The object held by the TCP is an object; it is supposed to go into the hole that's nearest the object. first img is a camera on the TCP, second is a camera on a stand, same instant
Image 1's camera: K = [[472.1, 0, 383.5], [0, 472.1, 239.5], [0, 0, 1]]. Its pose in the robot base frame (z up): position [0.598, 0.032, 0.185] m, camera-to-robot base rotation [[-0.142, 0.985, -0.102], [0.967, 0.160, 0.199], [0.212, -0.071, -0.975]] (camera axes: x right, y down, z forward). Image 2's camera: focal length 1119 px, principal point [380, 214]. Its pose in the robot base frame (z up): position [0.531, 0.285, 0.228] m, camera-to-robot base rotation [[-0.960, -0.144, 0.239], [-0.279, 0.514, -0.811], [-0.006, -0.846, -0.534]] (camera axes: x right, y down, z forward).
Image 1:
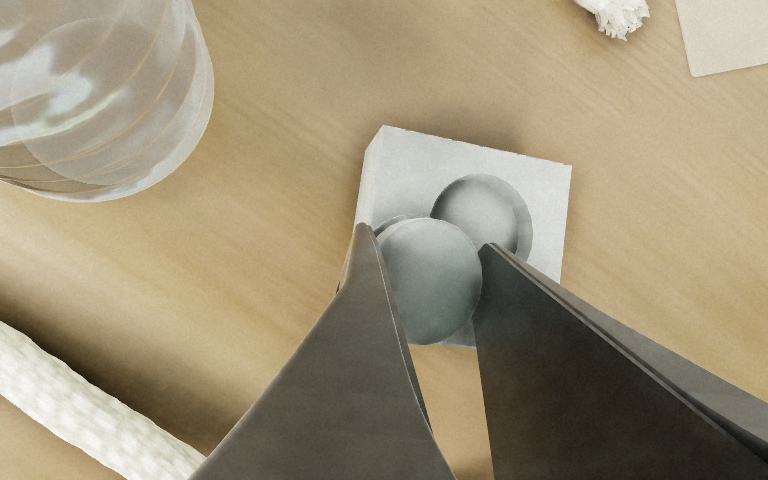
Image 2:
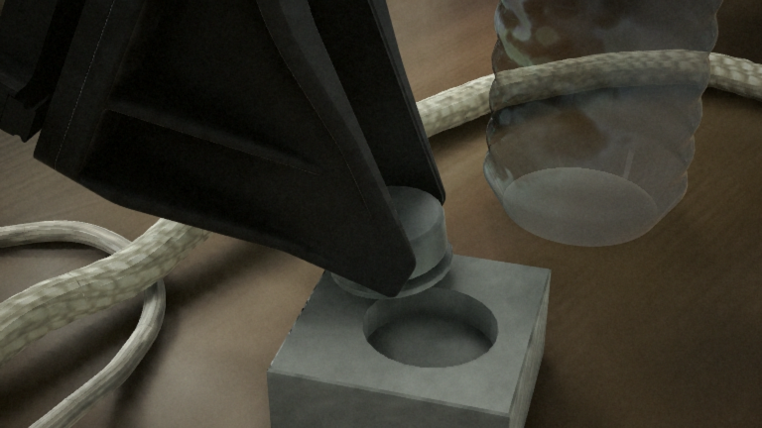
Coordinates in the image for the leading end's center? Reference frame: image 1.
[409, 275]
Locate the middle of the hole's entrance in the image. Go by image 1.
[481, 231]
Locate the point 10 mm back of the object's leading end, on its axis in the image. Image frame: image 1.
[423, 281]
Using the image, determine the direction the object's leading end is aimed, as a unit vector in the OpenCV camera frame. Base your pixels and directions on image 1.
[-0.27, -0.06, 0.96]
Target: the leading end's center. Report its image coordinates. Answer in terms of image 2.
[391, 261]
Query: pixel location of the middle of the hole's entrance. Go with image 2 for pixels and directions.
[430, 325]
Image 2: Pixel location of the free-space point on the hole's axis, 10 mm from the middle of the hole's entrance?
[430, 291]
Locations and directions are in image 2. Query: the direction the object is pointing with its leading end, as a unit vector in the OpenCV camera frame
[0.14, 0.81, 0.56]
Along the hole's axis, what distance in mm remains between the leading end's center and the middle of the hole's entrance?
2.6 mm
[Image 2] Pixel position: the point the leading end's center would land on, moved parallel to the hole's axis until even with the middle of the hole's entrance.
[391, 270]
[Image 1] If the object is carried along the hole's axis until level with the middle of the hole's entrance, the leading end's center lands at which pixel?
[406, 275]
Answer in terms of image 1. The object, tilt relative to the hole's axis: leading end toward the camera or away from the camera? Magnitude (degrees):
toward, 3°
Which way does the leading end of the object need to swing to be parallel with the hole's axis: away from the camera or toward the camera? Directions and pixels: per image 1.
away
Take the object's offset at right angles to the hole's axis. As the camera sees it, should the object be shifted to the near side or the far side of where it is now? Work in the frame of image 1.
the far side
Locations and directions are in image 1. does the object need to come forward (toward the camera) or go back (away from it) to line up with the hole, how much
back, 22.4 mm
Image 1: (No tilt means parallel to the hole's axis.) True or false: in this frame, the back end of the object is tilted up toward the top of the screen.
False
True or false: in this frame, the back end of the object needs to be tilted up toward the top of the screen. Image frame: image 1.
True
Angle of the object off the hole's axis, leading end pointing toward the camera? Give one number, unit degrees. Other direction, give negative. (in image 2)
-3
